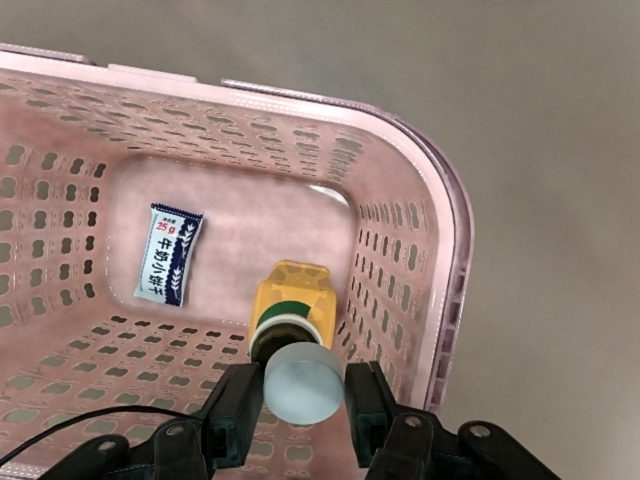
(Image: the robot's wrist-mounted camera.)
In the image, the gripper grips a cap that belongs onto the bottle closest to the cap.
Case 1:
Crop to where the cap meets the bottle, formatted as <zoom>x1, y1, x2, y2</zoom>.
<zoom>210, 310, 380, 480</zoom>
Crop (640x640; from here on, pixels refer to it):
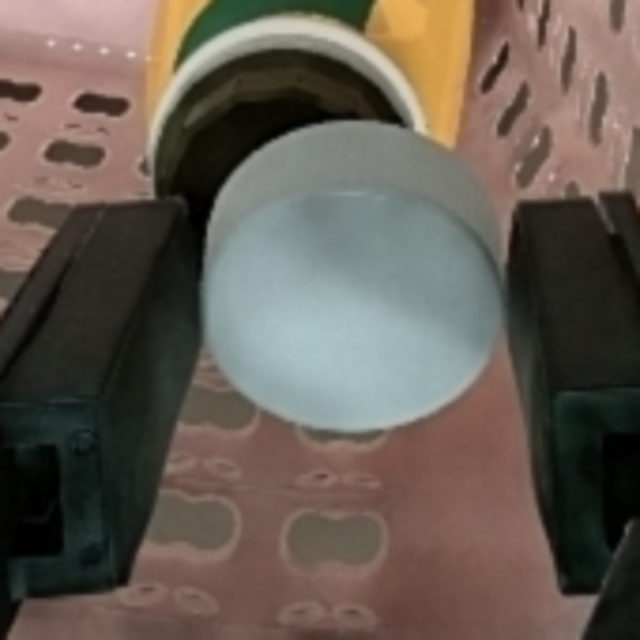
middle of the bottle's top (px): (279, 203)
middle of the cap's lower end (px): (355, 243)
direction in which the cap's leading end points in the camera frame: [-0.02, -0.31, 0.95]
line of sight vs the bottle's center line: 27 degrees
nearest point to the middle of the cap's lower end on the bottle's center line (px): (274, 224)
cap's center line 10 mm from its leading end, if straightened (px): (351, 284)

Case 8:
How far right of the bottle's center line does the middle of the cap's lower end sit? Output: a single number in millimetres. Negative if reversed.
11

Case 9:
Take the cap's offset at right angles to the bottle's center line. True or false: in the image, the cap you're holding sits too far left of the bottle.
False

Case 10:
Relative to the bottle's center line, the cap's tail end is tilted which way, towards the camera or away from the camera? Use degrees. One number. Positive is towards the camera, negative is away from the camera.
-13
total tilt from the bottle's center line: 13 degrees
